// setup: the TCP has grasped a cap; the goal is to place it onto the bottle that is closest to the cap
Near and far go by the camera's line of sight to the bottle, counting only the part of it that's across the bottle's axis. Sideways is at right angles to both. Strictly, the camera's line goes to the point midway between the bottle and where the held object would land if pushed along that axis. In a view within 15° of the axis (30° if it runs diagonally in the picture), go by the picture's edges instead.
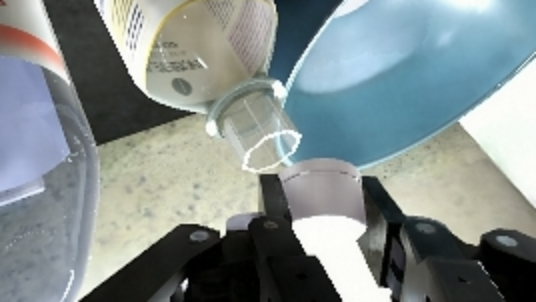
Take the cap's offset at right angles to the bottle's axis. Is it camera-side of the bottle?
No.
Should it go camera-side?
Yes.
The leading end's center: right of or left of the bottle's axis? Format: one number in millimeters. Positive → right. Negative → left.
8
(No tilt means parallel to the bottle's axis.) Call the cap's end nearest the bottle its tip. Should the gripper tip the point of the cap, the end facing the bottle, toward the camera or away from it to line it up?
Toward the camera
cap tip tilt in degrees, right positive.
24
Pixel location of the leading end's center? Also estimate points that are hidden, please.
(317, 179)
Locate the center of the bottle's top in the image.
(271, 152)
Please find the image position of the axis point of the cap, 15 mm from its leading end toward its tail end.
(321, 219)
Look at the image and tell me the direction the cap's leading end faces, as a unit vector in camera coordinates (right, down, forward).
[0.01, -0.84, 0.54]
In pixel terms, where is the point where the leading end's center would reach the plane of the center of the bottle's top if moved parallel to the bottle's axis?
(295, 146)
